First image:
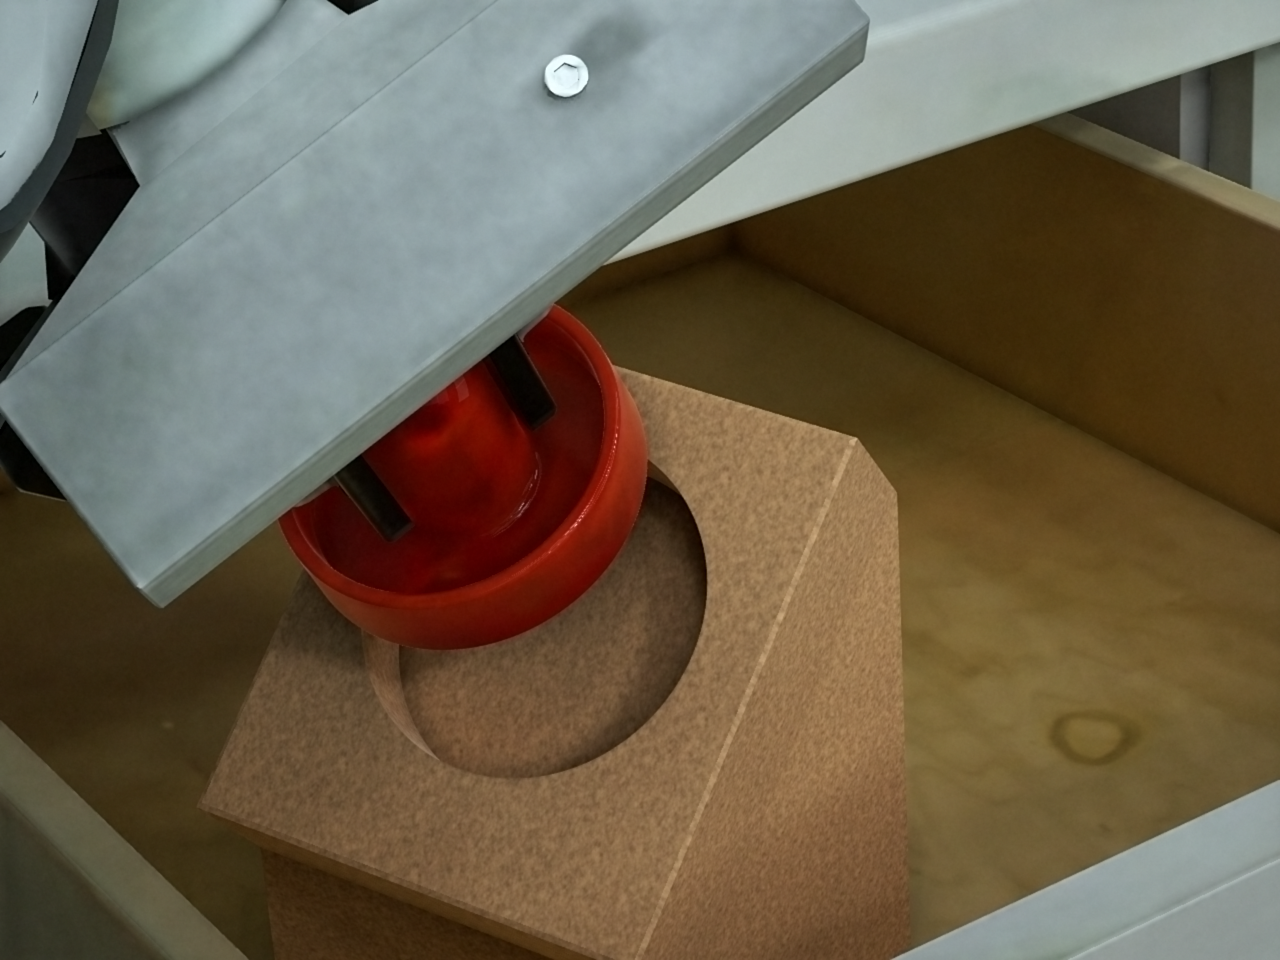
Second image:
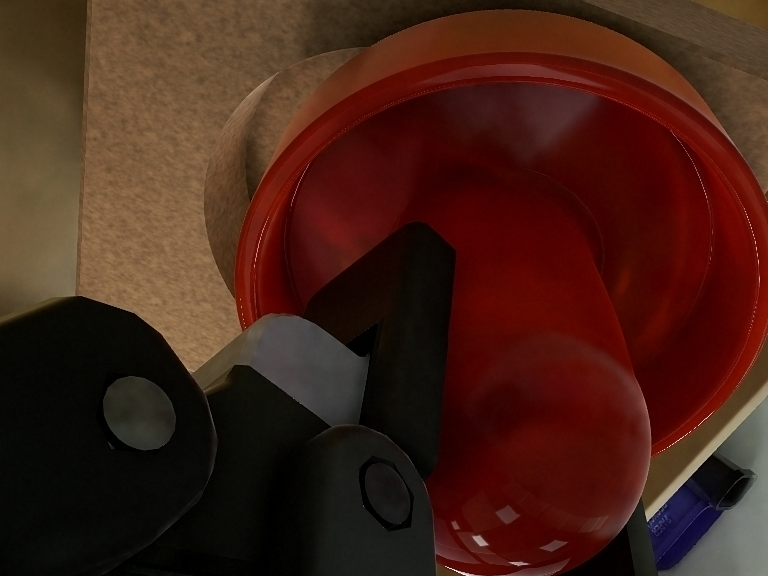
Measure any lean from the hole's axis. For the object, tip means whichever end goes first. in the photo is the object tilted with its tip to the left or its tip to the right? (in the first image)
left
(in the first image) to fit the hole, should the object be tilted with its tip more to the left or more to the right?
right
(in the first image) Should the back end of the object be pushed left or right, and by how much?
Left, 2°
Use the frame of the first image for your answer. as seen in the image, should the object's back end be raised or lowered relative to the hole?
it should be lowered.
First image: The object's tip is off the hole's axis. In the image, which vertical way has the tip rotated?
Down
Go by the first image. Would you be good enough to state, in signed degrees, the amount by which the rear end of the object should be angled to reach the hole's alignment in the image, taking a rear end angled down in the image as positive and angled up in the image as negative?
+8°
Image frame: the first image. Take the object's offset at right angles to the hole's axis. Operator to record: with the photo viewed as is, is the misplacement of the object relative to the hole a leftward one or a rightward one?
Leftward
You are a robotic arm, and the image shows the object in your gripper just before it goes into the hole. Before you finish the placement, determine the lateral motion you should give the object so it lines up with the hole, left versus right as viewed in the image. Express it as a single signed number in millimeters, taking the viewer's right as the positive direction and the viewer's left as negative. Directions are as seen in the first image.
+8 mm
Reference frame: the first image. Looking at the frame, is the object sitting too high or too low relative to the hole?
Too high
